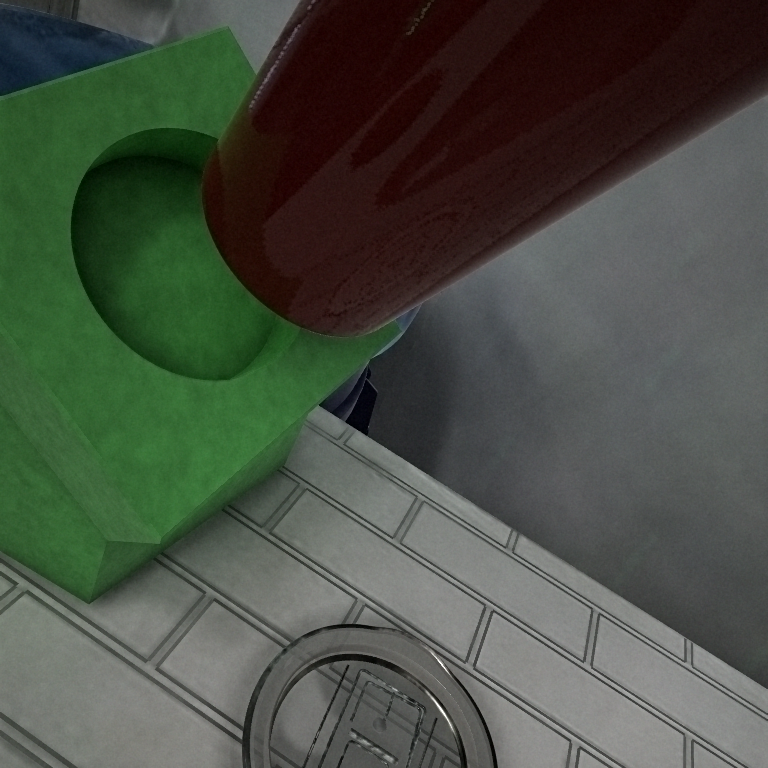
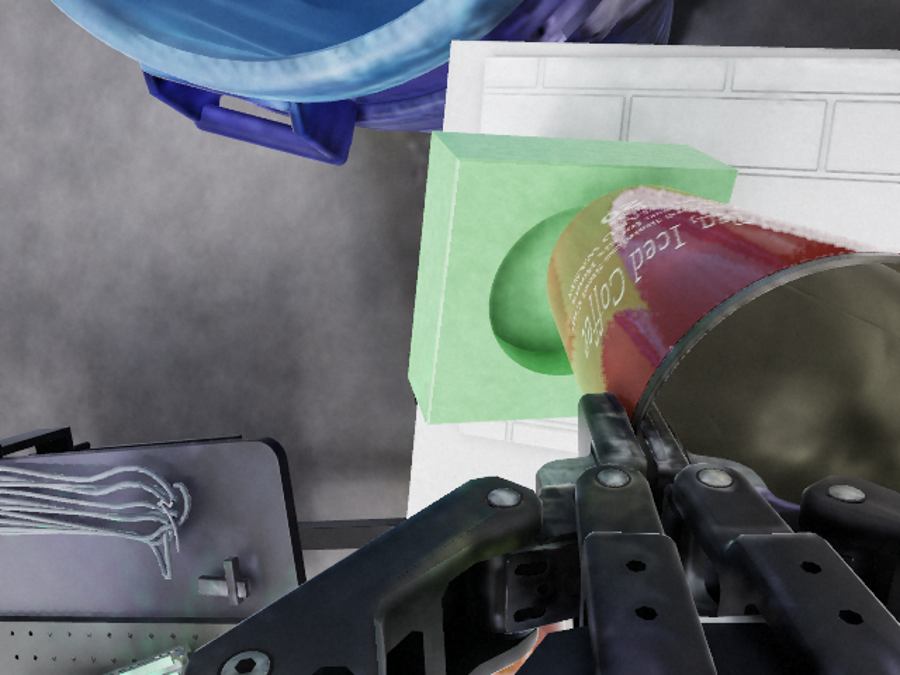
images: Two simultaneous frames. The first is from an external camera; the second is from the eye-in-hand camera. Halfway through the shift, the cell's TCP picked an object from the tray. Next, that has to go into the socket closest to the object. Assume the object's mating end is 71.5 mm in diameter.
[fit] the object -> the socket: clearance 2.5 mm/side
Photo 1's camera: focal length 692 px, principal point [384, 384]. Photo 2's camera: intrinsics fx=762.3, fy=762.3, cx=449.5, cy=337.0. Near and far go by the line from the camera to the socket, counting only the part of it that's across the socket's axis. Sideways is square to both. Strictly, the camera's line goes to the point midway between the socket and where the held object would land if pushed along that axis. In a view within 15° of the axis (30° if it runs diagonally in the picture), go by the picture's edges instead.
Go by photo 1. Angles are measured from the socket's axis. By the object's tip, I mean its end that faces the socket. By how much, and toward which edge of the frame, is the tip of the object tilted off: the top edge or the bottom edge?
12° toward the bottom edge
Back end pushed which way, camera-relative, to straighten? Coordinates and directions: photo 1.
Toward the camera.
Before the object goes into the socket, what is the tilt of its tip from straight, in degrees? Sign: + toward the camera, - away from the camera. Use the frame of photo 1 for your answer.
+8°
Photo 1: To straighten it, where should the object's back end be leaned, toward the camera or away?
It should be leaned toward the camera.
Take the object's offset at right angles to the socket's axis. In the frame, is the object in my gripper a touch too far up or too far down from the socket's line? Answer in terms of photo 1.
down
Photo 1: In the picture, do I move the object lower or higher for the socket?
Move it higher in the picture.
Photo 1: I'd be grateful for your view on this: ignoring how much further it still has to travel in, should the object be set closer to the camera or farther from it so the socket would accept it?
closer
